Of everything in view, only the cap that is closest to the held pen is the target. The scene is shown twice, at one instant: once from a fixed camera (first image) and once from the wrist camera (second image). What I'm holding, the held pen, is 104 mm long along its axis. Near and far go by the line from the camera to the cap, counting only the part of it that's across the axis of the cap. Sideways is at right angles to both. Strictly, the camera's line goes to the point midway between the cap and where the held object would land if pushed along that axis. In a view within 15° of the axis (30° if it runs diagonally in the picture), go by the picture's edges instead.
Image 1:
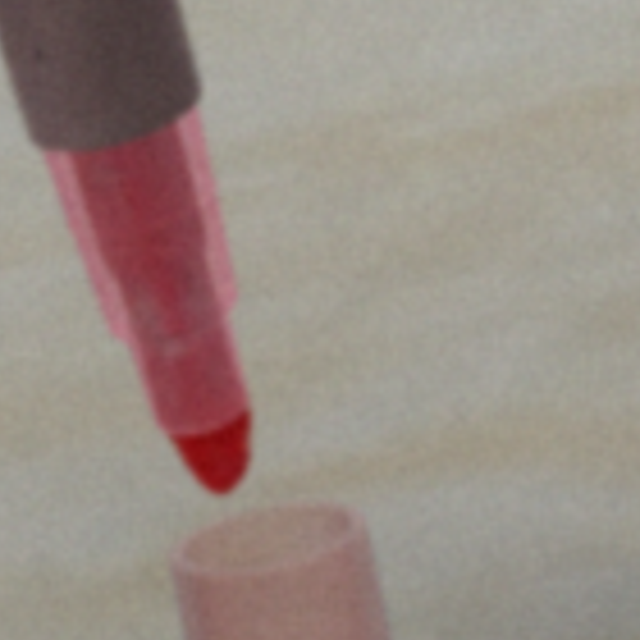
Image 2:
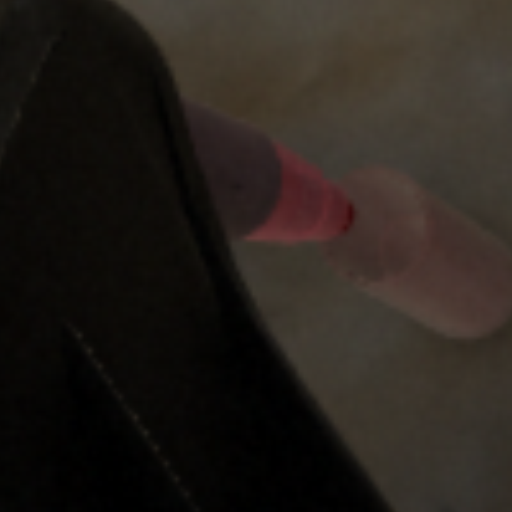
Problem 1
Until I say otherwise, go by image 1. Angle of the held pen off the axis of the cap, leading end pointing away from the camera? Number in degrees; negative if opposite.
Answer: 6
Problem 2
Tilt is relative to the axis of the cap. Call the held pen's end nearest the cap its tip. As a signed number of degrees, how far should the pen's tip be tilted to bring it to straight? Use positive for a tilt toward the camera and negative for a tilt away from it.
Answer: +6°
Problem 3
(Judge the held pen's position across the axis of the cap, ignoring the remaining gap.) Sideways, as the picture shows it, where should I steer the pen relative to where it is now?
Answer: Further right
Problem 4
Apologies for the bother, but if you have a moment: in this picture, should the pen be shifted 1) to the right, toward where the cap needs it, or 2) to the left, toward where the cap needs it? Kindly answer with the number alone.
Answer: 1
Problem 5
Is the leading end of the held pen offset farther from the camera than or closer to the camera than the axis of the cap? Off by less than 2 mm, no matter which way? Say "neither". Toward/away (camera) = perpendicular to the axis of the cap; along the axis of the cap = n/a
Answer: neither
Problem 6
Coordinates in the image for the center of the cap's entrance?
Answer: (267, 537)
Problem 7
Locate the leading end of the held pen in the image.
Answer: (227, 492)
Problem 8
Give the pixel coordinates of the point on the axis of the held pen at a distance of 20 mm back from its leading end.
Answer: (143, 205)
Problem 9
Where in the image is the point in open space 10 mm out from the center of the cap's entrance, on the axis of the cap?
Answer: (237, 387)
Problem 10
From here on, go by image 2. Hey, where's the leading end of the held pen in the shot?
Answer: (344, 217)
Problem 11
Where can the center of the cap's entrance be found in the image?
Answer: (373, 226)
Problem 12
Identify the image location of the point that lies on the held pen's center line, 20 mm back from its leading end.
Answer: (258, 190)
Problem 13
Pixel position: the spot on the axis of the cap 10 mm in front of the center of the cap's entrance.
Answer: (345, 208)
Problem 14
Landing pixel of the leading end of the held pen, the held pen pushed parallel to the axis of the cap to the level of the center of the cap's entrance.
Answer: (354, 223)
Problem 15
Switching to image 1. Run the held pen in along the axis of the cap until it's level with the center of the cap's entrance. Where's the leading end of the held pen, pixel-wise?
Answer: (238, 547)
